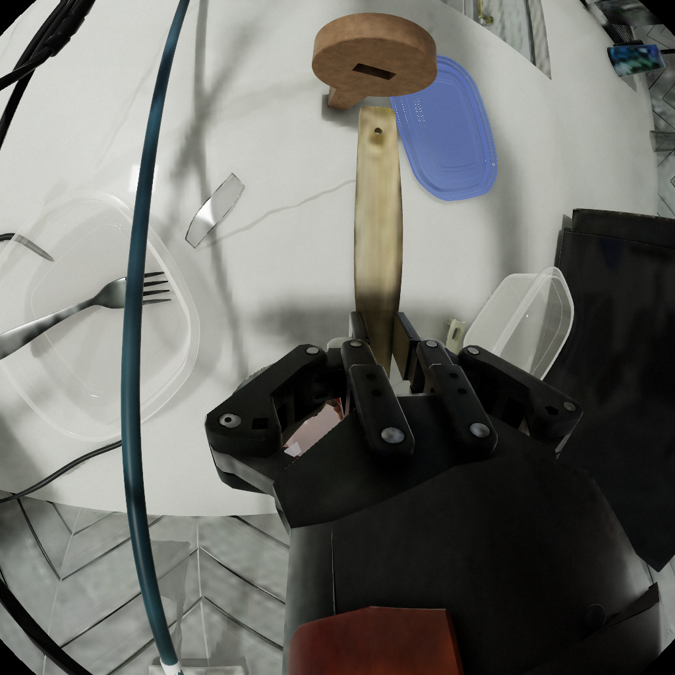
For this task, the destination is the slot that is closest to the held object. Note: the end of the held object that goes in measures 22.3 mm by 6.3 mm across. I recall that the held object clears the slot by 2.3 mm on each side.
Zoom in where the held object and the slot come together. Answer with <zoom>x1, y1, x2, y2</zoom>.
<zoom>300, 40, 500, 240</zoom>
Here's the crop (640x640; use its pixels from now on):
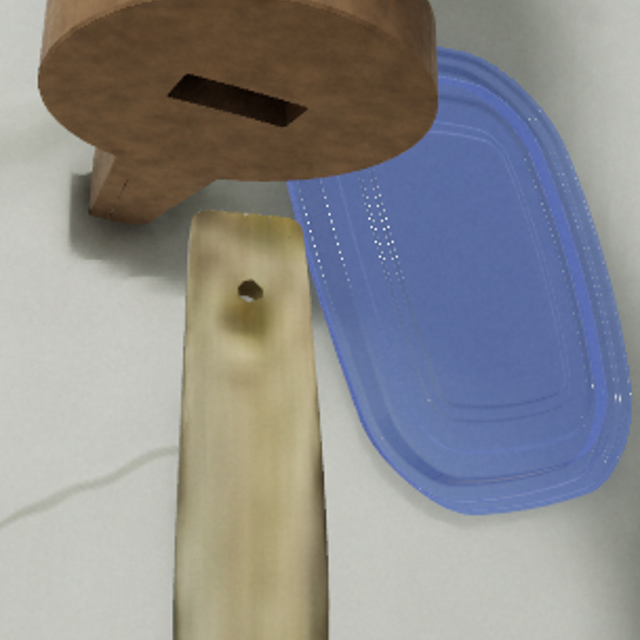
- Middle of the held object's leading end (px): (246, 220)
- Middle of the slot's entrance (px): (237, 101)
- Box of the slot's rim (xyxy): [165, 73, 309, 128]
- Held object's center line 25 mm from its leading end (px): (244, 322)
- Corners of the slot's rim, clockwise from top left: (186, 73), (309, 108), (284, 128), (165, 96)
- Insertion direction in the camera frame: [0.06, -0.95, -0.30]
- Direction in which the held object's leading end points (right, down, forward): [0.06, -0.99, -0.11]
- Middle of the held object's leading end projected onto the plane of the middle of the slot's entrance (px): (251, 98)
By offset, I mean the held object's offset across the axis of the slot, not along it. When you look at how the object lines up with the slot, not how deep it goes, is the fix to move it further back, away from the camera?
Yes
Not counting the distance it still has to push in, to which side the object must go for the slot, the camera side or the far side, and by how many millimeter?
To the far side, 1.7 mm.
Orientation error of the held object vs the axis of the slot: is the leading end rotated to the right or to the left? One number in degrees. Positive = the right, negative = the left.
-1
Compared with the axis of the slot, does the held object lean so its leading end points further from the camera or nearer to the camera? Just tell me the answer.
Further
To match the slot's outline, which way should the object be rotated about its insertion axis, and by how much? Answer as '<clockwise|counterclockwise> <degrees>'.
clockwise 17
